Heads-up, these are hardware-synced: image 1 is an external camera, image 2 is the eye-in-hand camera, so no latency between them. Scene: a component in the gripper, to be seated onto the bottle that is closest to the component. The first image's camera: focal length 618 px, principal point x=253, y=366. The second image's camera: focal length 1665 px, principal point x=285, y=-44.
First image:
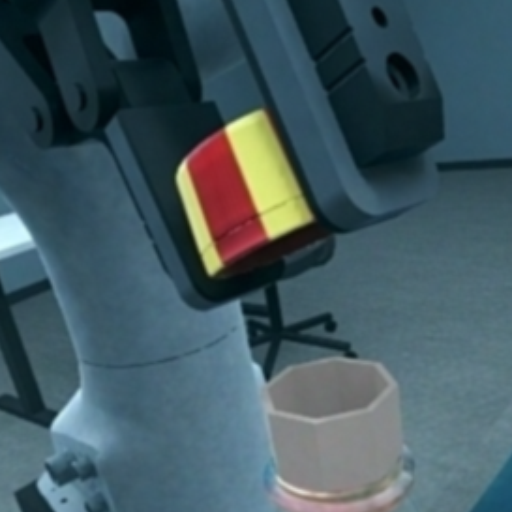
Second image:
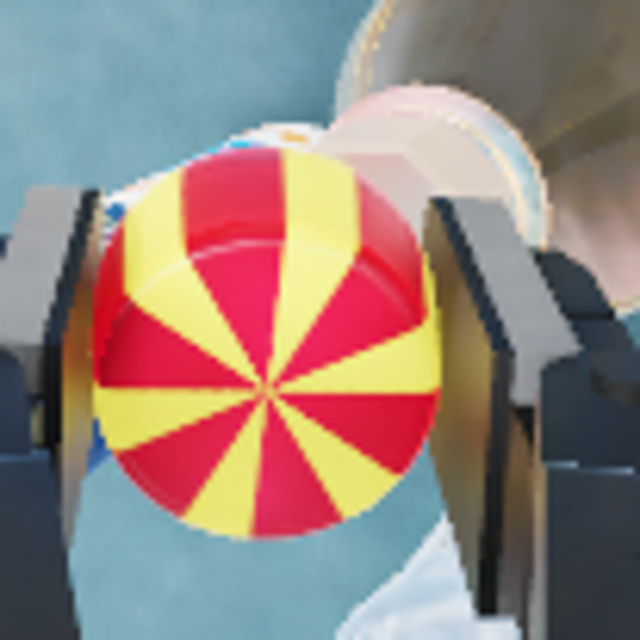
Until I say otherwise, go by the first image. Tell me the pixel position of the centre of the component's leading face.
x=297, y=241

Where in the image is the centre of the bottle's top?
x=326, y=386

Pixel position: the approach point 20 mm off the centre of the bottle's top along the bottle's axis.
x=312, y=286

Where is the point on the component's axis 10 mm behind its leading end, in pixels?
x=273, y=185

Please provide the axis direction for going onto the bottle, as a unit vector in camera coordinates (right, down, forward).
[0.17, 0.89, 0.42]

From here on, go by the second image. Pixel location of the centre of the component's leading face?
x=263, y=303

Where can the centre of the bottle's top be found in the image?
x=368, y=248

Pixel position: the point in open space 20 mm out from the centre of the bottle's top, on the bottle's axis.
x=298, y=300

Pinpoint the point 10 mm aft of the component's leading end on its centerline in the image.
x=265, y=349

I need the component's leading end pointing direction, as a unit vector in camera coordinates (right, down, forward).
[-0.03, -0.21, 0.98]

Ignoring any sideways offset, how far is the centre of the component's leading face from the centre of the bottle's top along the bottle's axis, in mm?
28.8 mm

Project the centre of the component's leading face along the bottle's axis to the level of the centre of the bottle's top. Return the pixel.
x=369, y=229

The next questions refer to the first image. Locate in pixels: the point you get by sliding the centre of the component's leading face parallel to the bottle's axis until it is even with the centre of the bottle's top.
x=319, y=392

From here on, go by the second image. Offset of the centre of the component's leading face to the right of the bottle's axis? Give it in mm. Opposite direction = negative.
0.1

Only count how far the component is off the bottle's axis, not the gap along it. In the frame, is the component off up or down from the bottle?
up

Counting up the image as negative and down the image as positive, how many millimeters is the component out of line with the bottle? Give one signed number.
-2.3 mm

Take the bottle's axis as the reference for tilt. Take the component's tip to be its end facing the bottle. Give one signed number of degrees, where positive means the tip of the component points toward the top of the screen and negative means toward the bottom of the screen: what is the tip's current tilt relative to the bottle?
6

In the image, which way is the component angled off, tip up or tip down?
Tip up

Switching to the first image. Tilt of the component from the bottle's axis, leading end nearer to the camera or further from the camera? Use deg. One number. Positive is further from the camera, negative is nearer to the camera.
-21
